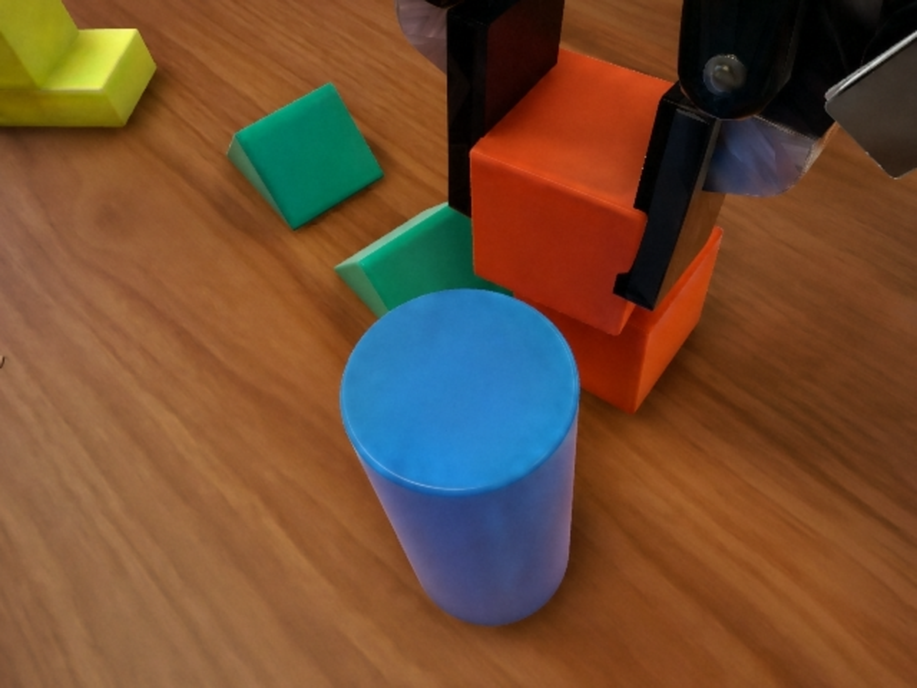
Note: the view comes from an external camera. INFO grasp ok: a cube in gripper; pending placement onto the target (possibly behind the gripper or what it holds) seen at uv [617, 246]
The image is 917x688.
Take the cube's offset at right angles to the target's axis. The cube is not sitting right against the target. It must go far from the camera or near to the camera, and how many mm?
Far from the camera, by 3 mm.
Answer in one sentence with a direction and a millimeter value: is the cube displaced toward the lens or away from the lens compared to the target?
It is displaced 3 mm toward the lens.
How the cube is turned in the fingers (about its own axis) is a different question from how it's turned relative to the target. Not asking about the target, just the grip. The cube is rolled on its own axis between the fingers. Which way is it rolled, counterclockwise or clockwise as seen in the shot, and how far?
Counterclockwise, 5°
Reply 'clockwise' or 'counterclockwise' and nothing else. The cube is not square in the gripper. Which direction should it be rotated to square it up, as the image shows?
clockwise
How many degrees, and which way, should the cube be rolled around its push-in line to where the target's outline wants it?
6° clockwise.
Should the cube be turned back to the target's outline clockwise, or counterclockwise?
clockwise
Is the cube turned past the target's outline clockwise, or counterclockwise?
counterclockwise
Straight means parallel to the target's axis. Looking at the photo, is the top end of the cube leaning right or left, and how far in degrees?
Right, 4°
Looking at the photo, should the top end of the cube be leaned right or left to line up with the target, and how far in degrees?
Left, 4°
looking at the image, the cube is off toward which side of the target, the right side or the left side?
the left side
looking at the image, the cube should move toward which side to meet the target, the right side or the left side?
the right side
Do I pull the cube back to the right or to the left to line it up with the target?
right
